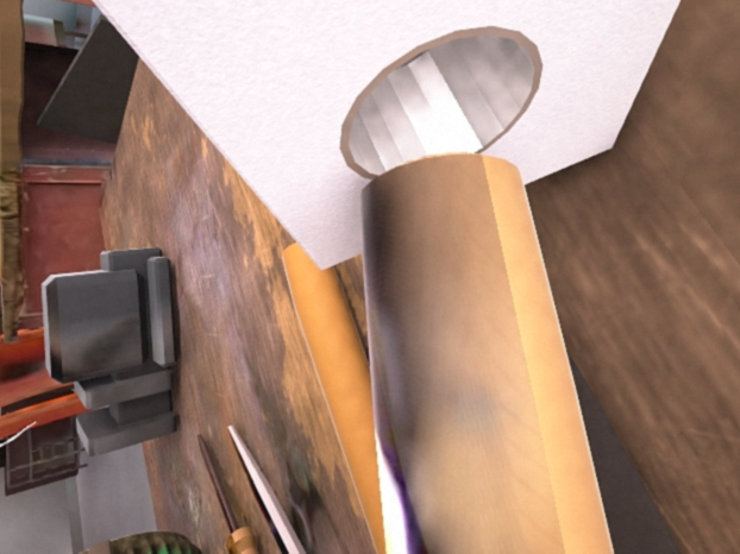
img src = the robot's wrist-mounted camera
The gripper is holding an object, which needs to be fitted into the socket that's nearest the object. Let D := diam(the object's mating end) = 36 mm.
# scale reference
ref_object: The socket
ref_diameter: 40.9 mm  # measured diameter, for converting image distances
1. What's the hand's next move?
Swing the object's tail end 16° to the right, pivoting on its leading end. Move the object 7.3 mm to the right and 8.5 mm nearer to the camera. Then guide it straight in.
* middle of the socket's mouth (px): (443, 116)
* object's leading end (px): (438, 180)
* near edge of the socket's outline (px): (415, 55)
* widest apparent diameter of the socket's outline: 204 px
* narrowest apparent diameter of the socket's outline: 112 px
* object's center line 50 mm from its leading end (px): (478, 430)
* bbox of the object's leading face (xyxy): [369, 146, 506, 207]
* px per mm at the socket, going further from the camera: 2.7
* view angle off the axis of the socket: 57°
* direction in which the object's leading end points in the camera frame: [-0.12, -0.92, 0.36]
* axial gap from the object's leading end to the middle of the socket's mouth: 8.2 mm
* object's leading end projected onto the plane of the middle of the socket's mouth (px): (423, 151)
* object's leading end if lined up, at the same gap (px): (460, 147)
